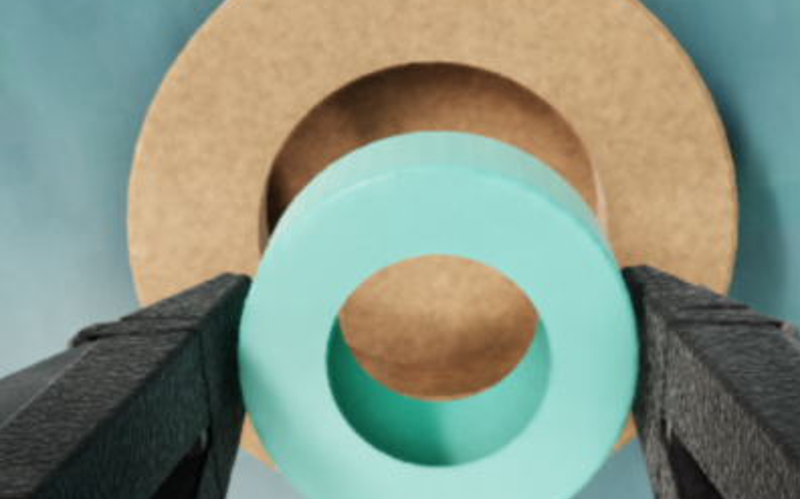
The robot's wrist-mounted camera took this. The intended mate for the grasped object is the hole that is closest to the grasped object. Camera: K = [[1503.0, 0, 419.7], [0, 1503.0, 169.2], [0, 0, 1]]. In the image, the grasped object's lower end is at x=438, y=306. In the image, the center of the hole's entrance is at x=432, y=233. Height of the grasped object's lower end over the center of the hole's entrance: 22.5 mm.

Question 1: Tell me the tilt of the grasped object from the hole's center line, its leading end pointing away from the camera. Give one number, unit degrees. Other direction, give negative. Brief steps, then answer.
If it were straight, the grasped object would be seen about 20° from end-on
It's seen about 18° from end-on
Its back end leans 20 - 18 = 2° towards the camera, so its leading end points away from the camera
Answer: 2
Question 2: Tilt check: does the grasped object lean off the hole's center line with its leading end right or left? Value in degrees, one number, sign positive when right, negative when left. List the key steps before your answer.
Leading end at x=438, y=306
10 mm back along its center line: x=438, y=334
If it were straight, that would be at x=439, y=336
The difference has a component of 1.5 px left
At about 8.9 px/mm, that's 1.5 / 8.9 = 0.2 mm
Its back end leans asin(0.2 / 10) = 1° that way, so its leading end points right
Answer: 1
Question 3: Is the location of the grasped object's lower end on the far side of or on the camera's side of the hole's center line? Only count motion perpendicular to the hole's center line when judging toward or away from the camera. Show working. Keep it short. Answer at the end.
Leading end at x=438, y=306, hole at x=432, y=233
Gap along the axis ≈ 22.5 mm
Pushed straight in, it lands at x=435, y=250
Its miss has a component of 16.6 px away from the camera
Scale that way ≈ 7.19 px/mm
Offset = 16.6 / 7.19 = 2.3 mm
Answer: Far side
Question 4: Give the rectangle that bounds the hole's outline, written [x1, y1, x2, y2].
[259, 62, 607, 395]
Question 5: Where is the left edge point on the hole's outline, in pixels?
x=258, y=241
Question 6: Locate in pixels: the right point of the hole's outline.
x=607, y=225
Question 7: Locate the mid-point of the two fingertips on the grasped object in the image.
x=435, y=305
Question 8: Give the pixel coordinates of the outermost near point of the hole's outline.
x=424, y=61
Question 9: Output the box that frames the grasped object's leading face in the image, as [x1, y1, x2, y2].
[257, 129, 619, 474]
